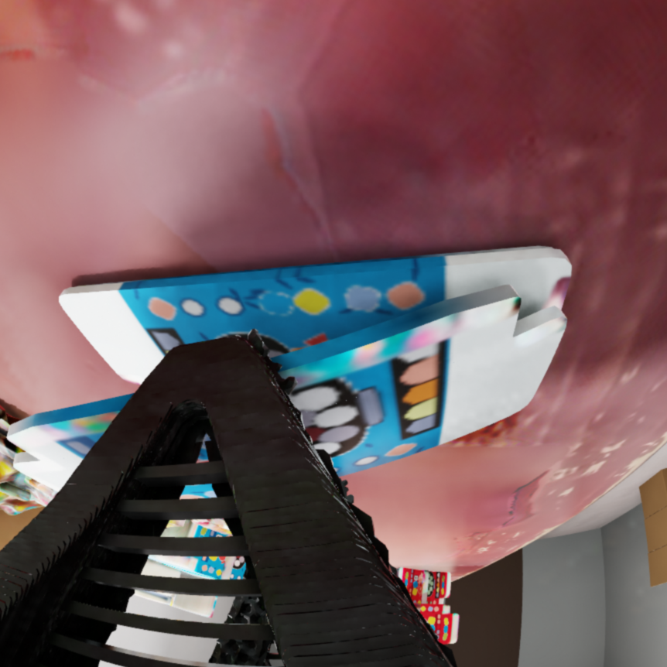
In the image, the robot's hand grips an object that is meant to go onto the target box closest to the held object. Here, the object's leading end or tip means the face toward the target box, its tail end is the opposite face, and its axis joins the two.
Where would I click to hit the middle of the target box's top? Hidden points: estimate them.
(288, 363)
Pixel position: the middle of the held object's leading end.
(267, 441)
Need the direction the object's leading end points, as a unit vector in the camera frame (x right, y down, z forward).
[-0.14, -0.65, 0.75]
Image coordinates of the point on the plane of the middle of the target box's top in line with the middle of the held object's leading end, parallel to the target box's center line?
(288, 352)
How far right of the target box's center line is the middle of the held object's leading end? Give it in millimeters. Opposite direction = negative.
-1
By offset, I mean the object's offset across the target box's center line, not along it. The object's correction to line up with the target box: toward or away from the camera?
Away
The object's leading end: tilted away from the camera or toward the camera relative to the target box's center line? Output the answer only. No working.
Away
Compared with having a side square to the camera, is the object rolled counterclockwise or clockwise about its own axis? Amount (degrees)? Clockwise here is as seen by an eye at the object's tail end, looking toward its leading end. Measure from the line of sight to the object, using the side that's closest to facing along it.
Counterclockwise, 15°
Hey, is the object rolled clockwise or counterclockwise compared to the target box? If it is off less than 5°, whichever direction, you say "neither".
neither
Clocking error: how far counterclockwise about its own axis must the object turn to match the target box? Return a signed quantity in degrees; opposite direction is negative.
-1
